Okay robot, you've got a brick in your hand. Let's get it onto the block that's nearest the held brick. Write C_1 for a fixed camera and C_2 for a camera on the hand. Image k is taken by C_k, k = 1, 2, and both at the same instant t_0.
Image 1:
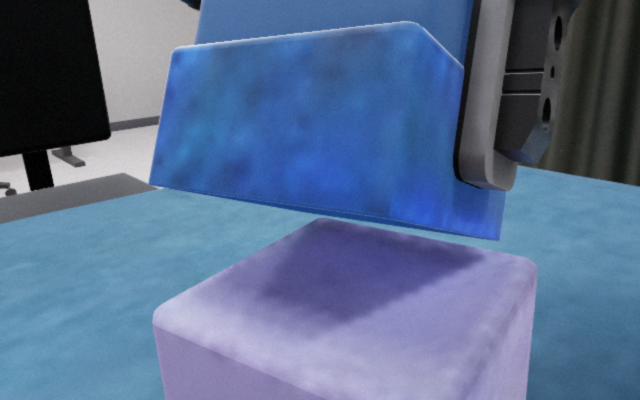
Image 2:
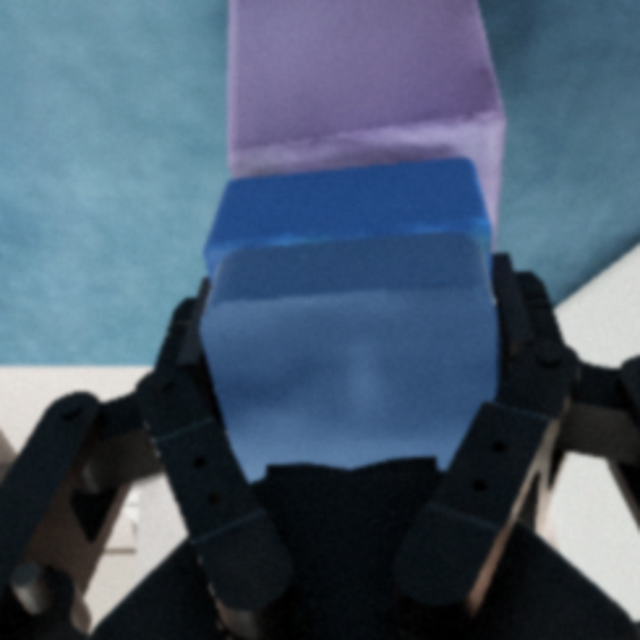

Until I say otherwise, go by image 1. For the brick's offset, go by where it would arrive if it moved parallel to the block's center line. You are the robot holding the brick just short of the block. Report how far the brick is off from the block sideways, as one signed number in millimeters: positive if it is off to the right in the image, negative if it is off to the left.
-4.9 mm
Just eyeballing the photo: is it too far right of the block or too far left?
It's too far left.
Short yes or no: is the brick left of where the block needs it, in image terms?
Yes
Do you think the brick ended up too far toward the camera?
No
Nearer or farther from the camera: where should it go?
nearer
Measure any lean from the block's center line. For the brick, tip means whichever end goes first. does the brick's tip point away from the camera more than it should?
no
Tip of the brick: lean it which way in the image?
Right
